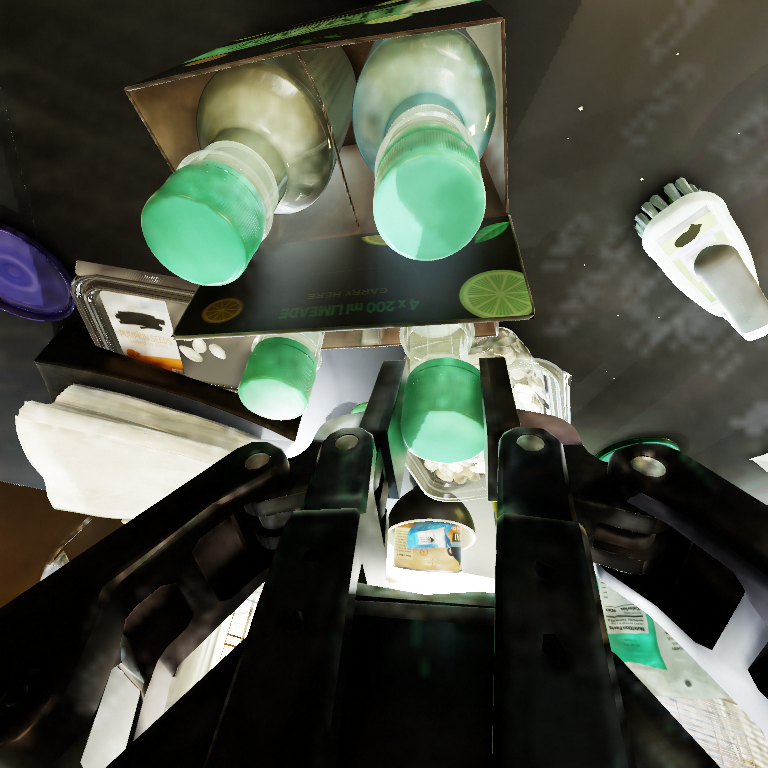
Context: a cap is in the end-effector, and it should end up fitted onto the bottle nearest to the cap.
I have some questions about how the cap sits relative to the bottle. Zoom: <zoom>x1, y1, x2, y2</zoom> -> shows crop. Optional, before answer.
<zoom>340, 320, 530, 510</zoom>
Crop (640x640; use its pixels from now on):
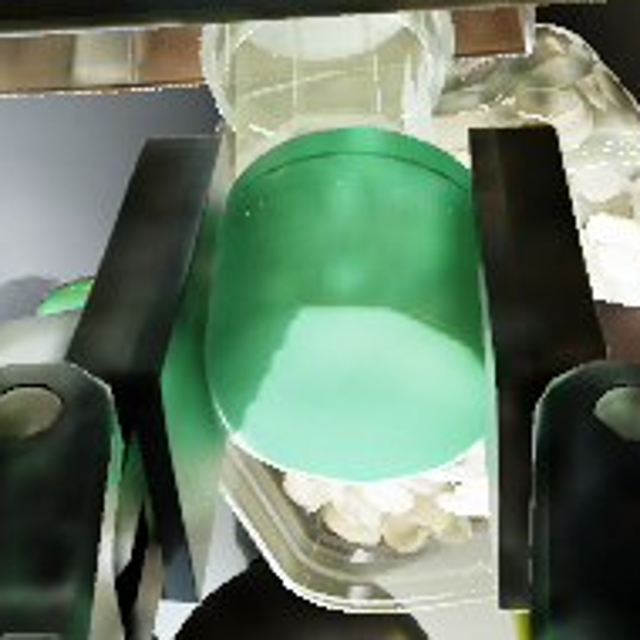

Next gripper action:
Swing the cap's rear end 5 degrees right and 5 degrees to the far side, pivoting on its leading end. Move the cap 1.8 mm left and 2.5 mm to the far side. Then guide it straight on.

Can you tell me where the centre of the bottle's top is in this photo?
(334, 185)

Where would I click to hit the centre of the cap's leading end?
(356, 229)

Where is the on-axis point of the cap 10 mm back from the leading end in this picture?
(352, 310)

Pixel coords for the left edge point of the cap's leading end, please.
(223, 230)

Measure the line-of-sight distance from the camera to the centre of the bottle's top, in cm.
12.8 cm

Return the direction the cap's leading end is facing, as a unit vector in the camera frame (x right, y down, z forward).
[0.15, -0.68, 0.71]

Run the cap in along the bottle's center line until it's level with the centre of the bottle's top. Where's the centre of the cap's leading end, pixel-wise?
(352, 166)
